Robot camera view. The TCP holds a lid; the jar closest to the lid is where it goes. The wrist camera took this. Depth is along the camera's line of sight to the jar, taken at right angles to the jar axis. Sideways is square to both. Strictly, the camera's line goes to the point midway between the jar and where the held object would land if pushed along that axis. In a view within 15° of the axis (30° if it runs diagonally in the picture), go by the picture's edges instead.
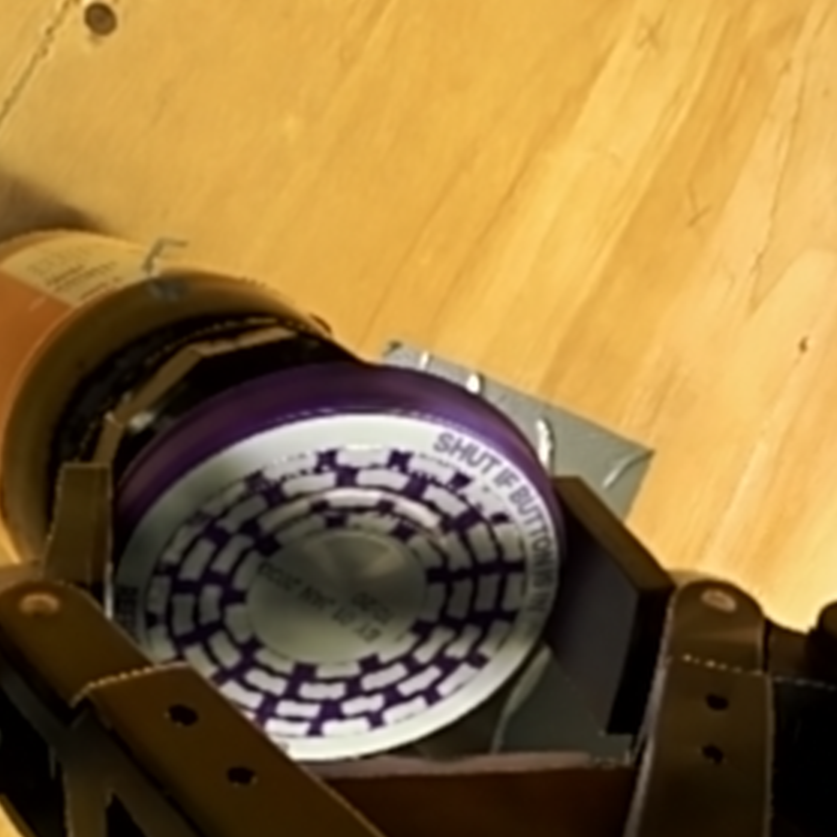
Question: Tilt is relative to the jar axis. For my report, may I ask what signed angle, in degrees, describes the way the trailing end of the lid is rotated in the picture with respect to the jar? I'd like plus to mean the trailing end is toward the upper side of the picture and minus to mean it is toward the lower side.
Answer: -26°

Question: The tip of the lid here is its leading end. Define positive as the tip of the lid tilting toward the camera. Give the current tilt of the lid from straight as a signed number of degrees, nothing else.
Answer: -4

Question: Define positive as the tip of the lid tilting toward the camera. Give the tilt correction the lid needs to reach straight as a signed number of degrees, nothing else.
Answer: 4

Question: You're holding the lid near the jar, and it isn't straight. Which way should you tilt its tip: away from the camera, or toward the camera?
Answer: toward
